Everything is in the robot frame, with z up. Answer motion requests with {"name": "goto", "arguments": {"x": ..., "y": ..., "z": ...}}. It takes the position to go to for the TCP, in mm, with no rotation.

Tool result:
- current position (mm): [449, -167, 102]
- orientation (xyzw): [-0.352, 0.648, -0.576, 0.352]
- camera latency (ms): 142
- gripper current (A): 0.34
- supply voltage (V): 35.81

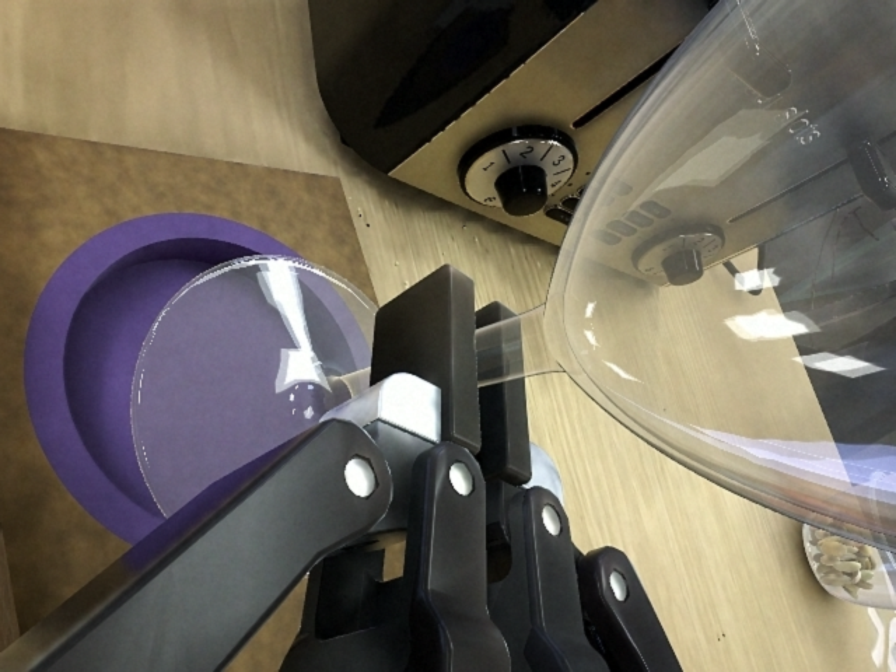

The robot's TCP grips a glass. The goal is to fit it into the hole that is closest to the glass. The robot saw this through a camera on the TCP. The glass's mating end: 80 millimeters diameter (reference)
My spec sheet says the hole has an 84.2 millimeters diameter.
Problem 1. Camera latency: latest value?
142 ms

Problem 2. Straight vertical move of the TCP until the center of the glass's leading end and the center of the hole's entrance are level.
{"name": "goto", "arguments": {"x": 449, "y": -167, "z": 82}}

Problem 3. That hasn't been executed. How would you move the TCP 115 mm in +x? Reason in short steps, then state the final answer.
Now at [449, -167, 102]
Move by [115, 0, 0]
x: 449 + 115 = 564
y: -167 + 0 = -167
z: 102 + 0 = 102
Answer: {"name": "goto", "arguments": {"x": 564, "y": -167, "z": 102}}
